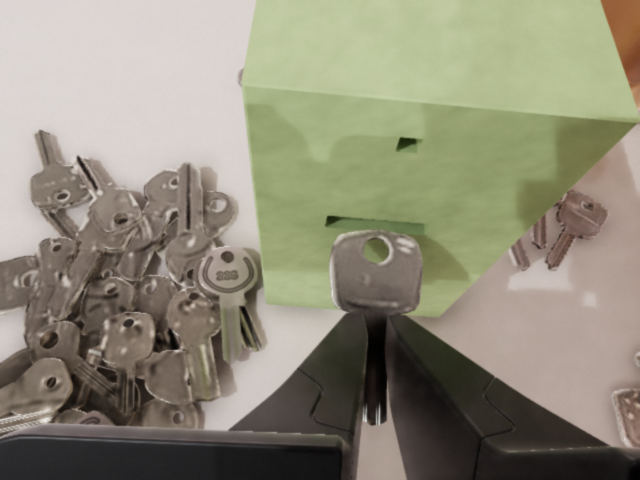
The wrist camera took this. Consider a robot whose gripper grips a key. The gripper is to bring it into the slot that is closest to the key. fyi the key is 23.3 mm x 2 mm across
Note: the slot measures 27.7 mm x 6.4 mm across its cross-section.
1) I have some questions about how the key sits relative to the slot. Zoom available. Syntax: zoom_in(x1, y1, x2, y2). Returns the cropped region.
zoom_in(220, 110, 530, 420)
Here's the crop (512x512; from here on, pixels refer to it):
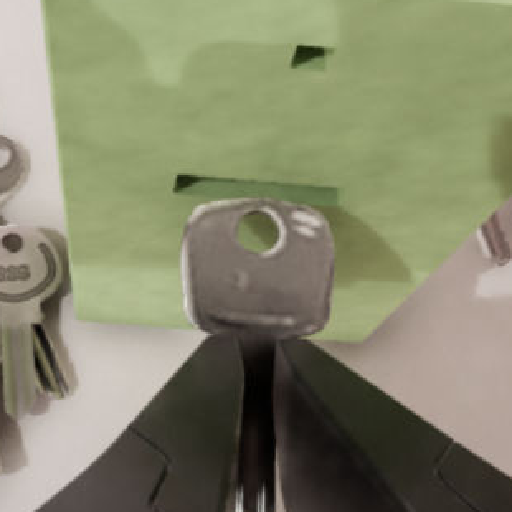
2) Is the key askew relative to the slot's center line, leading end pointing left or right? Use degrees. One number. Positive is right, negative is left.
1
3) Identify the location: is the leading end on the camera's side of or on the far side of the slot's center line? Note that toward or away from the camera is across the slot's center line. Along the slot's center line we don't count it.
Camera's side
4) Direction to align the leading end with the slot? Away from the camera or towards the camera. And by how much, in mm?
4.4 mm away
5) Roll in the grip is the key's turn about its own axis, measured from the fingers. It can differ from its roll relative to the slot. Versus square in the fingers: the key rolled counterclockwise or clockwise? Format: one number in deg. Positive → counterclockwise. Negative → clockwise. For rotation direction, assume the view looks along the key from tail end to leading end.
-2
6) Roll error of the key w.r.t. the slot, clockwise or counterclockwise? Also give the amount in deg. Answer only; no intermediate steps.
1 degree counterclockwise
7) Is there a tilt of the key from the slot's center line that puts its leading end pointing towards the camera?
Yes
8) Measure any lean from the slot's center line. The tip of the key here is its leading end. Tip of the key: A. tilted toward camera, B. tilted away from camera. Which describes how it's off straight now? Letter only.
A
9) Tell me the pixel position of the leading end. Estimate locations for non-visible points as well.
(258, 197)
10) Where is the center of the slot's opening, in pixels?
(260, 191)
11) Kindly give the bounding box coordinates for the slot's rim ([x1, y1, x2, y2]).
[173, 174, 351, 207]
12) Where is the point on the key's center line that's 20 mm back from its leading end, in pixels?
(256, 329)
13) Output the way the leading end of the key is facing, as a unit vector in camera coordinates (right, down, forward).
[0.04, -0.98, 0.19]
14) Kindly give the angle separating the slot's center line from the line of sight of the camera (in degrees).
61
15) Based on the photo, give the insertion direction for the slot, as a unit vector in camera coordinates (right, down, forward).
[0.06, -0.89, 0.45]
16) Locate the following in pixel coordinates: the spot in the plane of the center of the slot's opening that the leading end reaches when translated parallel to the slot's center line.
(258, 177)
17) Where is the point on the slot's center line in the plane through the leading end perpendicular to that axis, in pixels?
(260, 211)
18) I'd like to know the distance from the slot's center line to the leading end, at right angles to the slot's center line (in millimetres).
4.5
